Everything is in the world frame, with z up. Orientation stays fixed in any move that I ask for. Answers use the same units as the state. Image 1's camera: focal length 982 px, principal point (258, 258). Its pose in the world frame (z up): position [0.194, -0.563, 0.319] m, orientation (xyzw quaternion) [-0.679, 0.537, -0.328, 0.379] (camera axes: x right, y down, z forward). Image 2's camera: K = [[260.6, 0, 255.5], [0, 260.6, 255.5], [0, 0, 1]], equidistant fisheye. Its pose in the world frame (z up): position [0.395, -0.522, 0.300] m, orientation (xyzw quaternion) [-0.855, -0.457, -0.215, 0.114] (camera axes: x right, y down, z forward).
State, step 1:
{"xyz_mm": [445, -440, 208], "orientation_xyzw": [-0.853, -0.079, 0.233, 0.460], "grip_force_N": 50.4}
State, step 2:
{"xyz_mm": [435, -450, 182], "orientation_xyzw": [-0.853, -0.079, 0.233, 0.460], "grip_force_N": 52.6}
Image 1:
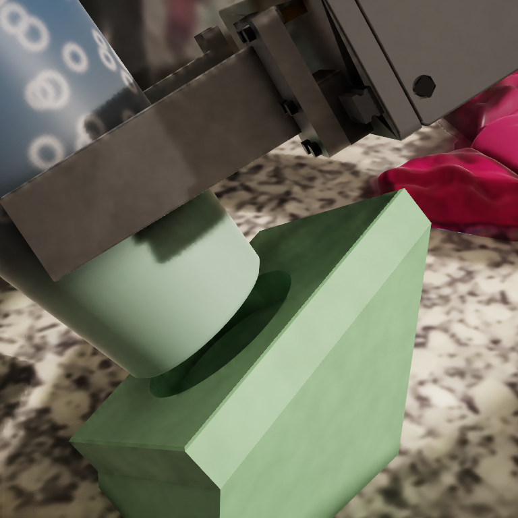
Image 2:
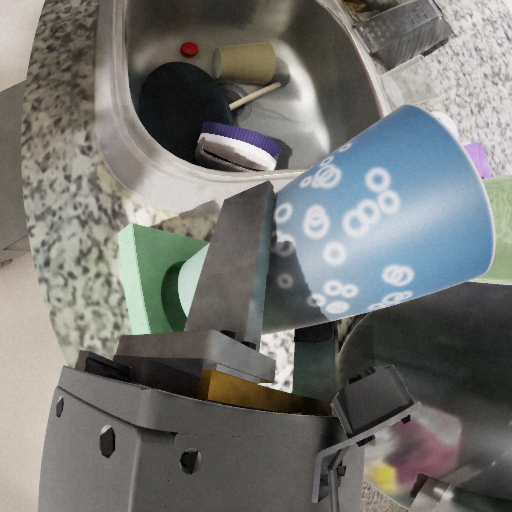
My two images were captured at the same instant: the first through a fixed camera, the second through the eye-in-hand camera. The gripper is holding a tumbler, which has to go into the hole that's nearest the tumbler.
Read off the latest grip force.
52.6 N
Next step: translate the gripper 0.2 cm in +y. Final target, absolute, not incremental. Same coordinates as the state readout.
[435, -448, 182]
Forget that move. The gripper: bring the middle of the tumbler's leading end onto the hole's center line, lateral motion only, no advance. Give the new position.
[434, -452, 184]
